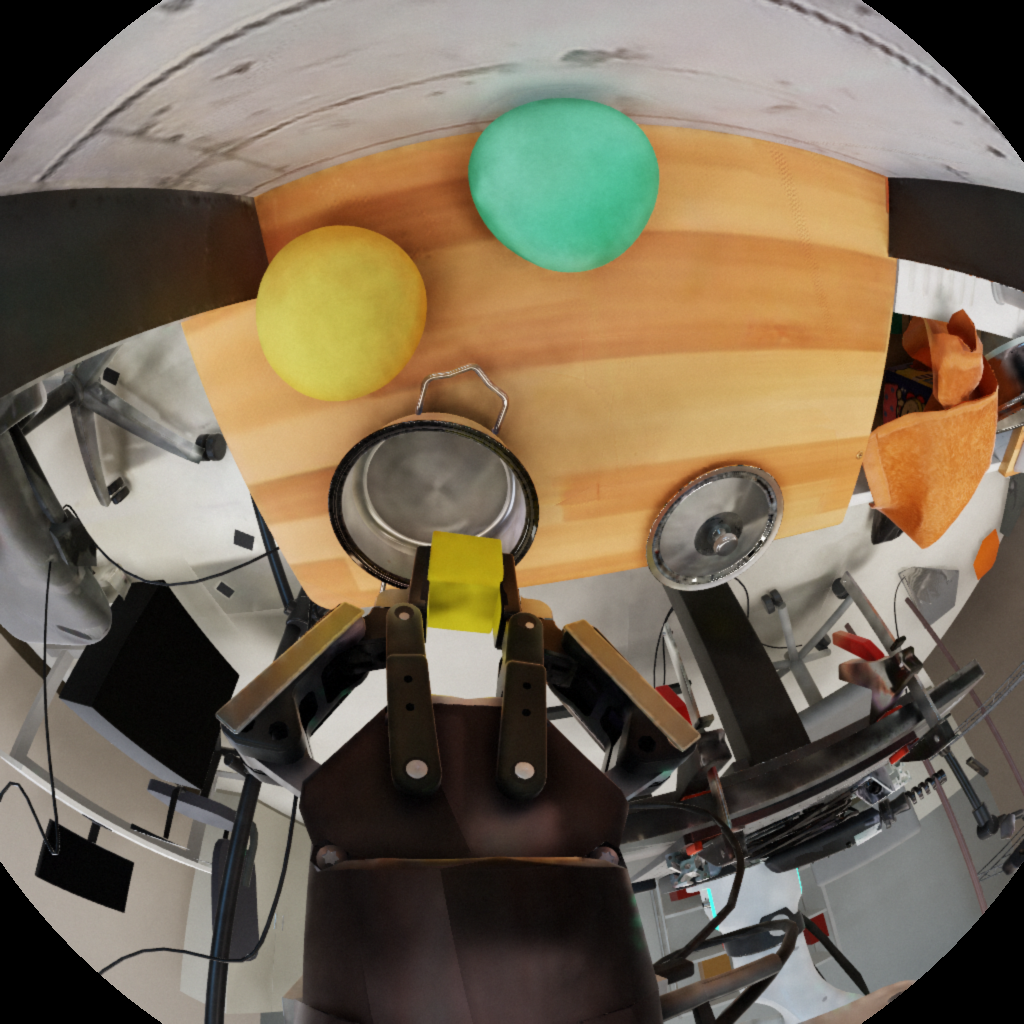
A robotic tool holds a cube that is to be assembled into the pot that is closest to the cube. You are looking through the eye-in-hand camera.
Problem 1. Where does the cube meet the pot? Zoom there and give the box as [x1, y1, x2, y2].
[240, 300, 760, 820]
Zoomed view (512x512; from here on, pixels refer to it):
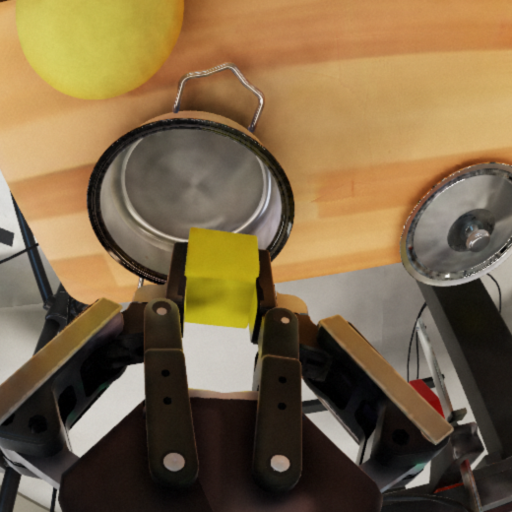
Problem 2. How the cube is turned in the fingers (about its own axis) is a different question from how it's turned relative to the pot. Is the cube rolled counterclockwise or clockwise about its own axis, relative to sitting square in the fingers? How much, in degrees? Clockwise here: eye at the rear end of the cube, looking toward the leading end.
3 deg clockwise
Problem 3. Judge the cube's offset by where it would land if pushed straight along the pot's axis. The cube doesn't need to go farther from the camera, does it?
No, it doesn't.
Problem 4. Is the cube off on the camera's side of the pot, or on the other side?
the other side
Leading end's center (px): [219, 255]
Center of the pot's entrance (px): [189, 217]
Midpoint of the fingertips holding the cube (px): [218, 265]
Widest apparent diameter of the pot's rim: 201 px
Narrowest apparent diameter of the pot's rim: 164 px
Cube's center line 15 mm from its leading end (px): [218, 279]
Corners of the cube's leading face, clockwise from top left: [190, 225], [257, 234], [245, 281], [183, 273]
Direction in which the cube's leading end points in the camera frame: [-0.07, -0.59, 0.80]
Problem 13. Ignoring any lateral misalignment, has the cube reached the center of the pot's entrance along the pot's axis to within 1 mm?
No
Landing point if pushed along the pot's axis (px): [220, 229]
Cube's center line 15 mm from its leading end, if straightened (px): [218, 278]
